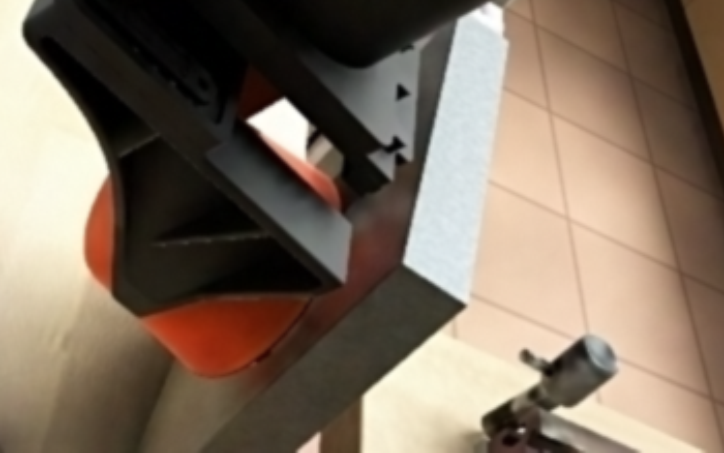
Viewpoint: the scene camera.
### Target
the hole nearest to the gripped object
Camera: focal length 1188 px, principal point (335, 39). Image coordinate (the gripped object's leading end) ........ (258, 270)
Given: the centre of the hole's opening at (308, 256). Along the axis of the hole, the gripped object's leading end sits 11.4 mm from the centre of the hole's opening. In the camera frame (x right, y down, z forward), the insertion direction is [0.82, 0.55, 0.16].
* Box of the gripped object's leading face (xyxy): [179, 171, 342, 378]
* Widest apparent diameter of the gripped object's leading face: 236 px
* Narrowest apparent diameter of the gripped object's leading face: 114 px
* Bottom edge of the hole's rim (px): (242, 363)
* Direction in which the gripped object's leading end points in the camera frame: [0.69, 0.58, 0.43]
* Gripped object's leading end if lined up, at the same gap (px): (278, 237)
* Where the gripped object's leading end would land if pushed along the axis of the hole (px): (288, 289)
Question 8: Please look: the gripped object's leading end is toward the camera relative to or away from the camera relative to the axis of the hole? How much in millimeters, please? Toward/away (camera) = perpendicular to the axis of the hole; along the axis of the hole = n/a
Can't tell exactly from this view: probably between 2 mm toward and 10 mm away. A closer look or another angle would help.
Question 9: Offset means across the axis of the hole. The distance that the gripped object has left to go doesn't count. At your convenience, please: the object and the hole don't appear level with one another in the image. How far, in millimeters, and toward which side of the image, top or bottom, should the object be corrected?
Toward the top, 12 mm
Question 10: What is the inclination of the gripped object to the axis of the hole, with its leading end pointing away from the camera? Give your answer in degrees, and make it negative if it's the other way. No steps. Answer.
+17
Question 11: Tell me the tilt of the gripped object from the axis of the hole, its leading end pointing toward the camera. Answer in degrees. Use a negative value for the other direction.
-17
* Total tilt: 17°
